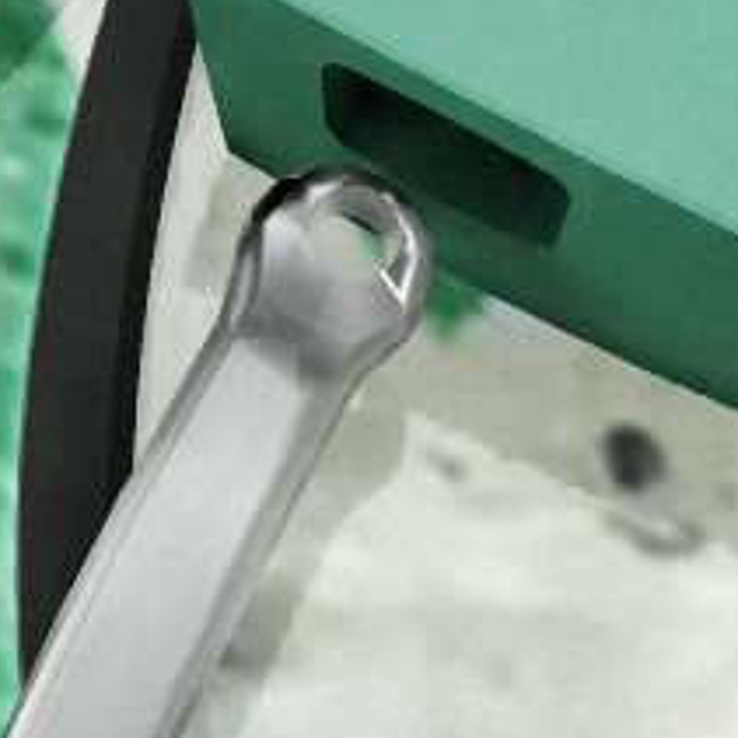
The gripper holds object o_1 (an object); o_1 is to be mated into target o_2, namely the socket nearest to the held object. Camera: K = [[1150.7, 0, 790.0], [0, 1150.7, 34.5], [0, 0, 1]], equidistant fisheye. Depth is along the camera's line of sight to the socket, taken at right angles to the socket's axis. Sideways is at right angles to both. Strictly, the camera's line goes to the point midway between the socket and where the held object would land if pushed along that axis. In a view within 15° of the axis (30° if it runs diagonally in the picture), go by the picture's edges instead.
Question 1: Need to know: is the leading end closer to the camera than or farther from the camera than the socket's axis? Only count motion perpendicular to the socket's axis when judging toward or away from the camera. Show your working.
Leading end at x=381, y=189, socket at x=440, y=160
Gap along the axis ≈ 2.6 mm
Pushed straight in, it lands at x=398, y=160
Its miss has a component of 22.3 px farther from the camera
Scale that way ≈ 5.17 px/mm
Offset = 22.3 / 5.17 = 4.3 mm
Answer: farther

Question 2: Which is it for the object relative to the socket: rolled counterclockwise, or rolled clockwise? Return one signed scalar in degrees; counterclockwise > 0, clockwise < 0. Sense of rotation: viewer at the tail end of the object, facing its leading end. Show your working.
Across its leading end, its midline runs from x=331, y=158 to x=431, y=219
Matched to the socket, that would run from x=331, y=162 to x=432, y=216
So it's rolled about 10° clockwise
Answer: -10

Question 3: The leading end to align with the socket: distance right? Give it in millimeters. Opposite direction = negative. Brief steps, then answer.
Leading end at x=381, y=189, socket at x=440, y=160
Gap along the axis ≈ 2.6 mm
Pushed straight in, it lands at x=398, y=160
Its miss has a component of 35.8 px left
Scale that way ≈ 13.9 px/mm
Offset = 35.8 / 13.9 = 2.6 mm
Answer: 2.6

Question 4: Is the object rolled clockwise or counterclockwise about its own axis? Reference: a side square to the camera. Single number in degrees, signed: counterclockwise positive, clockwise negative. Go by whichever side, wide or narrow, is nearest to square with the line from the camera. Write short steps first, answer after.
Across its leading end, its midline runs from x=331, y=158 to x=431, y=219
Square to the camera, that would run from x=332, y=158 to x=431, y=219
So it's rolled about 2° counterclockwise
Answer: 2

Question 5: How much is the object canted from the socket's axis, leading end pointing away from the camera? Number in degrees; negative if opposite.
-1
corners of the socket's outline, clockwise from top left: x=319, y=49, x=577, y=184, x=550, y=256, x=326, y=139
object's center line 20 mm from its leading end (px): x=246, y=428
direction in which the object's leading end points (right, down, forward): [0.33, -0.75, 0.57]
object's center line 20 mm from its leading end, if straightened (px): x=244, y=427
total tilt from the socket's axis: 1°
